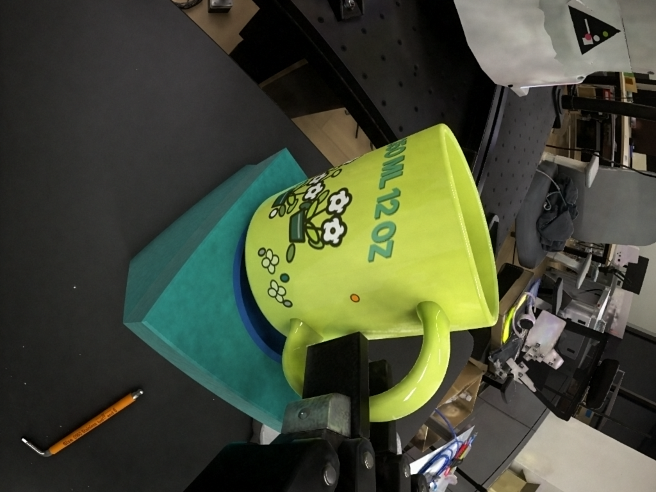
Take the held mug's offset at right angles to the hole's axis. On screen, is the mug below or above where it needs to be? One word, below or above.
above
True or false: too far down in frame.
False
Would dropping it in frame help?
Yes
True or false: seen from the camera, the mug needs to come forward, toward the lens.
False
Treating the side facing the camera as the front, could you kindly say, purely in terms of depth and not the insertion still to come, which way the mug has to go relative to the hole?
Toward the back
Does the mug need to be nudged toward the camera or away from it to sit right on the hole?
Away from it
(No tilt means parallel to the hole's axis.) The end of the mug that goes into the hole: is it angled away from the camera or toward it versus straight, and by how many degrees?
Toward the camera, 2°
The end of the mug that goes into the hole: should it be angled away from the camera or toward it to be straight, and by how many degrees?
Away from the camera, 2°
